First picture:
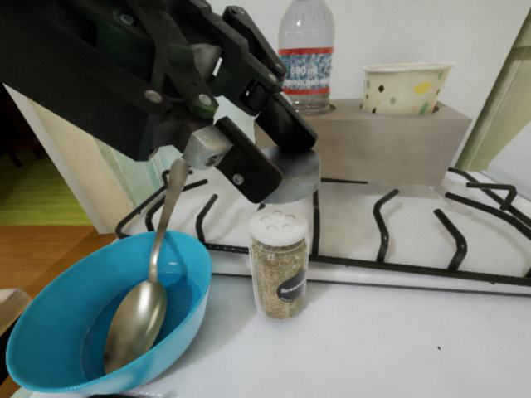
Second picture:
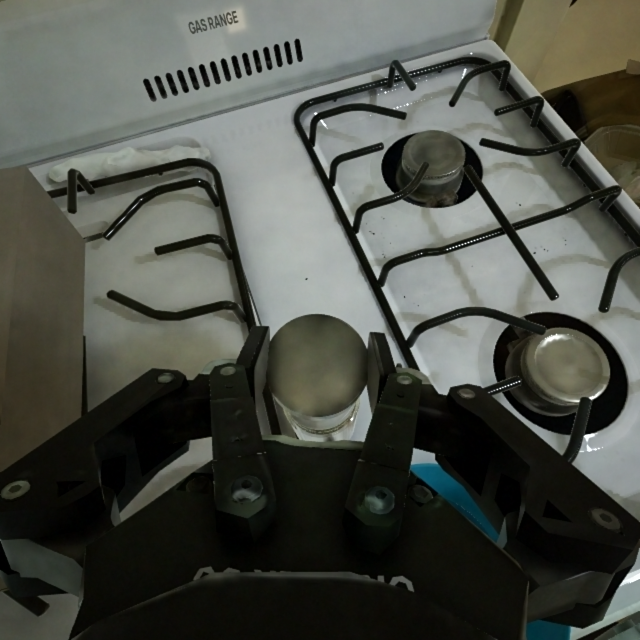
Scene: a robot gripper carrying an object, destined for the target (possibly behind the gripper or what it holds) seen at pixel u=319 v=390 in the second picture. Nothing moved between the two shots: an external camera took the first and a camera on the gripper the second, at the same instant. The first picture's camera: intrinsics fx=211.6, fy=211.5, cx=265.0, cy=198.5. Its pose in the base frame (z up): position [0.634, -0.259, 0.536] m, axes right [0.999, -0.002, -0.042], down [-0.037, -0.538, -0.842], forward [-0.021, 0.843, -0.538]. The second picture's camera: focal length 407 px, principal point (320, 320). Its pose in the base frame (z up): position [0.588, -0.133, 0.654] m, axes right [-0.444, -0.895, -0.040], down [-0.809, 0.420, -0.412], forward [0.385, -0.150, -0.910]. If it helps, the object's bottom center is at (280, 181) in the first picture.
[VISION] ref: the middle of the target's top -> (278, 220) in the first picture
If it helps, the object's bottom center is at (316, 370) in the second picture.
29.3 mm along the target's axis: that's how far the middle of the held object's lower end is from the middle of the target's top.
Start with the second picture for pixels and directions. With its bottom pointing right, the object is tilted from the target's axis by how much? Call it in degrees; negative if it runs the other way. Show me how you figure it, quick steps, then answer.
Bottom at (316, 370)
10 mm back along its center line: (317, 364)
If it were straight, that would be at (315, 363)
The difference has a component of 1.8 px right
At about 2.32 px/mm, that's 1.8 / 2.32 = 0.8 mm
Its back end leans asin(0.8 / 10) = 5° that way, so its bottom points left
Answer: -5
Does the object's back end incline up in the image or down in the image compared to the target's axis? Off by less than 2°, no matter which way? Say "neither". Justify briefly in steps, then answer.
Bottom at (316, 370)
10 mm back along its center line: (317, 364)
If it were straight, that would be at (315, 363)
The difference has a component of 1.4 px down in the image
At about 2.22 px/mm, that's 1.4 / 2.22 = 0.6 mm
Its back end leans asin(0.6 / 10) = 3° that way, so its bottom points up in the image
Answer: down
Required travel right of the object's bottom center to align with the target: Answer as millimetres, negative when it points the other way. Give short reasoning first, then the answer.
Bottom at (316, 370), target at (319, 390)
Gap along the axis ≈ 29.3 mm
Pushed straight on, it lands at (319, 387)
Its miss has a component of 0.6 px left
Scale that way ≈ 1.93 px/mm
Offset = 0.6 / 1.93 = 0.3 mm
Answer: +0.3
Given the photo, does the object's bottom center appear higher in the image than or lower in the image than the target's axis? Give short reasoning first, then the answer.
Bottom at (316, 370), target at (319, 390)
Gap along the axis ≈ 29.3 mm
Pushed straight on, it lands at (319, 387)
Its miss has a component of 3.0 px up in the image
Scale that way ≈ 1.9 px/mm
Offset = 3.0 / 1.9 = 1.6 mm
Answer: higher
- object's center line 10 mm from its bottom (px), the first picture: (279, 166)
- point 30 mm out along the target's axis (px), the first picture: (278, 180)
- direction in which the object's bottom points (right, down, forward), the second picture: [-0.04, 0.35, 0.93]
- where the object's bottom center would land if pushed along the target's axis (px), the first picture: (280, 221)
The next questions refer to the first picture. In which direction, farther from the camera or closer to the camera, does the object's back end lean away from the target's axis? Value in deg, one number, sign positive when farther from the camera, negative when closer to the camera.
-3
